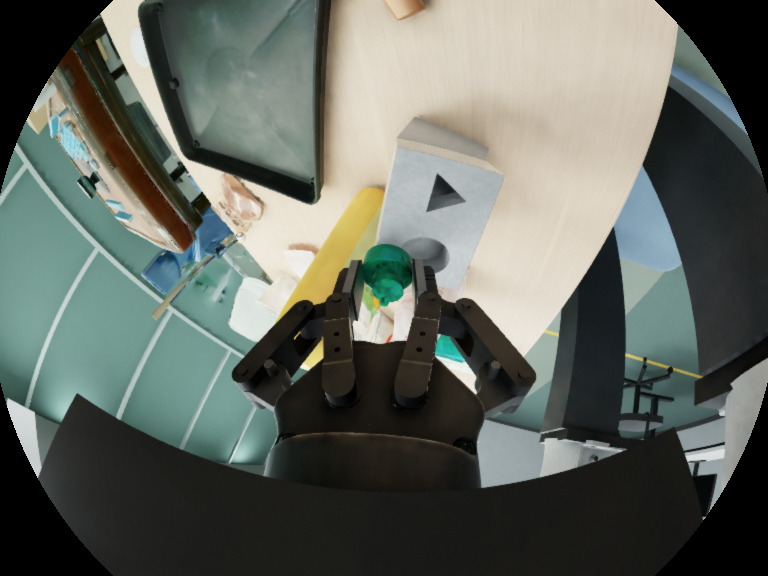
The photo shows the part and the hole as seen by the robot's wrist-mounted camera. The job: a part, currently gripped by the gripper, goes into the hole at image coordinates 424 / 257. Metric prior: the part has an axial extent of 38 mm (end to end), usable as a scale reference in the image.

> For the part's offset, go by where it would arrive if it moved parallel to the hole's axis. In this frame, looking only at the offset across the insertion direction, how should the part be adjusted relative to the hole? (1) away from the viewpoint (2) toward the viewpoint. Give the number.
1
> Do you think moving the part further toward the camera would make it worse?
Yes
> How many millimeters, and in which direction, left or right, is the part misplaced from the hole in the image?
27.0 mm, left
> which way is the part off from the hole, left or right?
left
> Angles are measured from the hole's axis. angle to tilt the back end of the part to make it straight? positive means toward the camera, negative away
-4°
